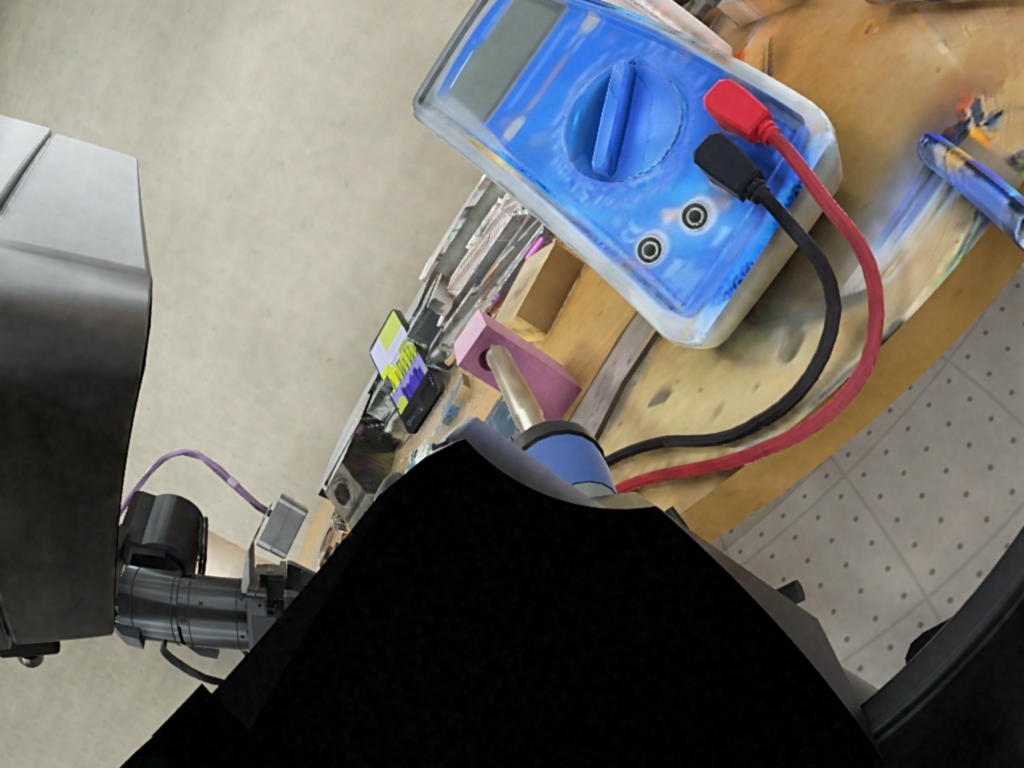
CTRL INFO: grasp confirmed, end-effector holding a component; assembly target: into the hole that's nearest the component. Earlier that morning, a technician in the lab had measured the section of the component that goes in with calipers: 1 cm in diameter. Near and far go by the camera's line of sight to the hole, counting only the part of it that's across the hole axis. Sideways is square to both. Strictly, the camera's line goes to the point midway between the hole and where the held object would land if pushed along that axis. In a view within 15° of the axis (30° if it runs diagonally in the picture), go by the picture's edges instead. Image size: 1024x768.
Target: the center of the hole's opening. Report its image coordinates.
(490, 359)

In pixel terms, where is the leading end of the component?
(491, 344)

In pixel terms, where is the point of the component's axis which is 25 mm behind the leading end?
(501, 363)

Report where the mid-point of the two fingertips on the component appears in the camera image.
(614, 554)

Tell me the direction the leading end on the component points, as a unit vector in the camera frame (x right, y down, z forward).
[-0.19, -0.38, 0.90]

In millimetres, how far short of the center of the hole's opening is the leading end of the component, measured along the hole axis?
3 mm

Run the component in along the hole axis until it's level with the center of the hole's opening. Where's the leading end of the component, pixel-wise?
(491, 343)

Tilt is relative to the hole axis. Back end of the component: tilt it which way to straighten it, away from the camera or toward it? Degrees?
Toward the camera, 4°

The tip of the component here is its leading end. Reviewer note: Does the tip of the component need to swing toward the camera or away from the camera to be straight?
The tip needs to swing 4° away from the camera.

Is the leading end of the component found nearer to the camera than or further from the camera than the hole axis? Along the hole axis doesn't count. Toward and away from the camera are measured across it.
Nearer

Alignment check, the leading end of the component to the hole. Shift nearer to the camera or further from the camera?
Further

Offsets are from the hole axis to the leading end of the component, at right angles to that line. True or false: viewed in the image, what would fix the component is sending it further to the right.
False

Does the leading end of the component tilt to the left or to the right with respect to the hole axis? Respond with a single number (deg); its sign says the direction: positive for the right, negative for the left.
-1
